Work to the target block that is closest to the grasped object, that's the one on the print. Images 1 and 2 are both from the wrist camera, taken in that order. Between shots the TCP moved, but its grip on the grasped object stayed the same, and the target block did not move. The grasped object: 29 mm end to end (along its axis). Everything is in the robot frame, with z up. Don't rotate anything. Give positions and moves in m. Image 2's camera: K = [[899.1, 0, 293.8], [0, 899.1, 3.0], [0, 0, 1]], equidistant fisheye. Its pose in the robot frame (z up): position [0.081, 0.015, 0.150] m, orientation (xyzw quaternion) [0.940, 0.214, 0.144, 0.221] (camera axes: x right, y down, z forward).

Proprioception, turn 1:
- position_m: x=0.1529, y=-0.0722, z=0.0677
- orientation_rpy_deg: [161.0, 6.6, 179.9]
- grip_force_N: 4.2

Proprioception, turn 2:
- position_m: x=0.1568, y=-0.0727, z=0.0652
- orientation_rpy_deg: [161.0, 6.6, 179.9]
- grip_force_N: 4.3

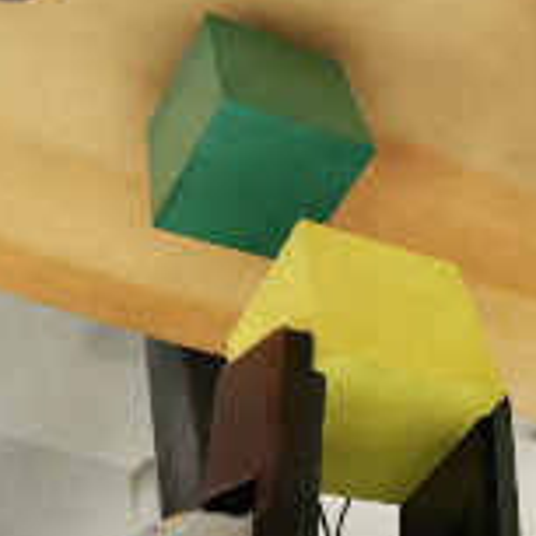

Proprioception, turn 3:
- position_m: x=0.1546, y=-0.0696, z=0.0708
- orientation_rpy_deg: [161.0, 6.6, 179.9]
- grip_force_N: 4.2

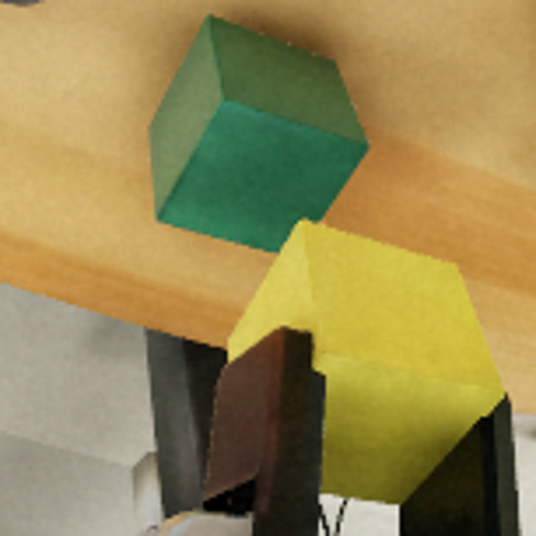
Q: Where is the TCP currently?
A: x=0.1546, y=-0.0696, z=0.0708
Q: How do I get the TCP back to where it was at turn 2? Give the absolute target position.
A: x=0.1568, y=-0.0727, z=0.0652
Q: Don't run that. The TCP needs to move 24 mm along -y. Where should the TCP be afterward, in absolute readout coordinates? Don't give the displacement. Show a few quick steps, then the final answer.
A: Now at x=0.1546, y=-0.0696, z=0.0708
Move by x=0.0000, y=-0.0240, z=0.0000
x: 0.1546 + 0.0000 = 0.1546
y: -0.0696 - 0.0240 = -0.0936
z: 0.0708 + 0.0000 = 0.0708
Answer: x=0.1546, y=-0.0936, z=0.0708
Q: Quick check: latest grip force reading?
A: 4.2 N
